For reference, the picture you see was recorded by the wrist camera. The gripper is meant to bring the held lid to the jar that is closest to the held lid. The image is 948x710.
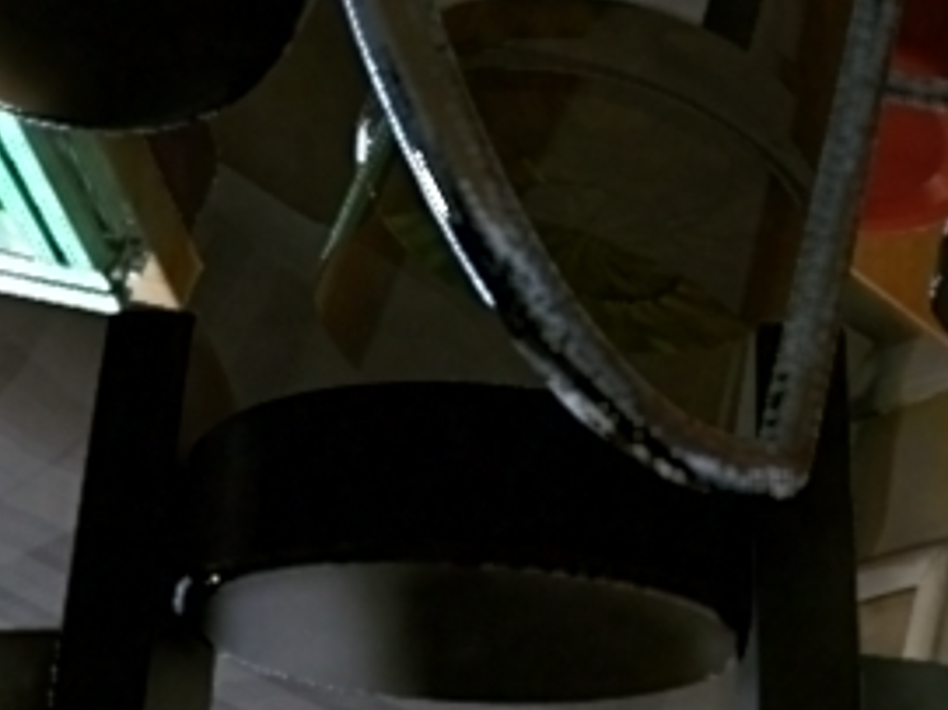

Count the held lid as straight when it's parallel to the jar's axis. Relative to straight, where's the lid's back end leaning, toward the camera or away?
It's leaning away from the camera.
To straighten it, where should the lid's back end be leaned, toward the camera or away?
It should be leaned toward the camera.
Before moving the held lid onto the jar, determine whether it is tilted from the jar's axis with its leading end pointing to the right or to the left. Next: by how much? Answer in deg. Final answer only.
Left, 14 degrees
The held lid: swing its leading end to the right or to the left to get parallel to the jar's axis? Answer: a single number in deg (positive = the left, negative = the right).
-14
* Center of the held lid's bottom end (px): (472, 491)
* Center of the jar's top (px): (583, 234)
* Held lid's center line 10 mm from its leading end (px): (465, 613)
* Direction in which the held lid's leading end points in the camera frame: [0.03, -0.90, 0.43]
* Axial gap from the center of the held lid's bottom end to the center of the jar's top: 26.1 mm
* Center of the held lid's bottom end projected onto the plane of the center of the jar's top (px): (560, 228)
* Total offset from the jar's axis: 2.1 mm
